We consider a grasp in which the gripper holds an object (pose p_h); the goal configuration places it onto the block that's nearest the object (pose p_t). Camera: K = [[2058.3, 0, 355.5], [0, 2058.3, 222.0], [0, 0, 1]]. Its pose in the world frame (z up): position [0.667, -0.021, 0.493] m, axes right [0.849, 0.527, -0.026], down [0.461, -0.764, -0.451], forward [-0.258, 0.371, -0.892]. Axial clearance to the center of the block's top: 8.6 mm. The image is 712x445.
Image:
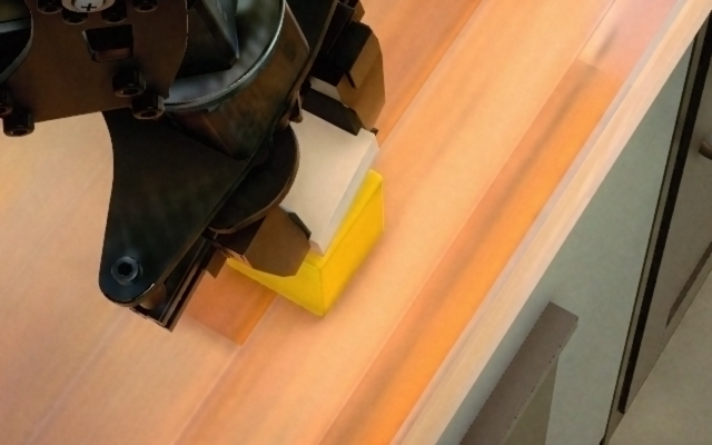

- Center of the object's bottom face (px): (297, 177)
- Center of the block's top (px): (300, 193)
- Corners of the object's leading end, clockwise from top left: (272, 99), (379, 150), (324, 257), (215, 205)
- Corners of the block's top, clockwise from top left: (281, 119), (385, 174), (319, 270), (214, 212)
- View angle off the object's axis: 16 deg
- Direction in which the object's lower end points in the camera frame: [0.08, 0.23, 0.97]
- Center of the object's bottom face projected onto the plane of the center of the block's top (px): (299, 194)
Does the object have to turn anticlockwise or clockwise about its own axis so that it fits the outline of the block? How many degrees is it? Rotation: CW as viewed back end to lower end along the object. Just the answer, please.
Clockwise, 4 deg
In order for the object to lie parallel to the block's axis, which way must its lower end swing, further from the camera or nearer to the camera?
Nearer
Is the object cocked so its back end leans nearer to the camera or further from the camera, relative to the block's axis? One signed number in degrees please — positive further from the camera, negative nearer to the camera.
-13
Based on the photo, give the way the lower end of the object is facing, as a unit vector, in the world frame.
[-0.07, 0.23, -0.97]
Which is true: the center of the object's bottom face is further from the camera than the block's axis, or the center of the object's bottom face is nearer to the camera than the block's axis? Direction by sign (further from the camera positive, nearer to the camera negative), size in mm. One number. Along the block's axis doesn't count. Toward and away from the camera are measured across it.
-0.3
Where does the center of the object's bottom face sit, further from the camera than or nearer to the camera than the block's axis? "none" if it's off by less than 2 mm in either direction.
none
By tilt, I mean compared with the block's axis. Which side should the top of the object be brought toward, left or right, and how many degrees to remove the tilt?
Right, 5°
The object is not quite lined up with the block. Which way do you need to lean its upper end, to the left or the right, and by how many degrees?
To the right, 5°
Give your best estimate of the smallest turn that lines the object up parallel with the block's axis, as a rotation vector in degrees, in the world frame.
[-13, -4, 0]
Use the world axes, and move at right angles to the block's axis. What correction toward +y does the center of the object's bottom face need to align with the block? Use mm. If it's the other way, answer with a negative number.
0.4
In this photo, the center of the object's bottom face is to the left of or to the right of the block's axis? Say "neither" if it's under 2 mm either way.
neither
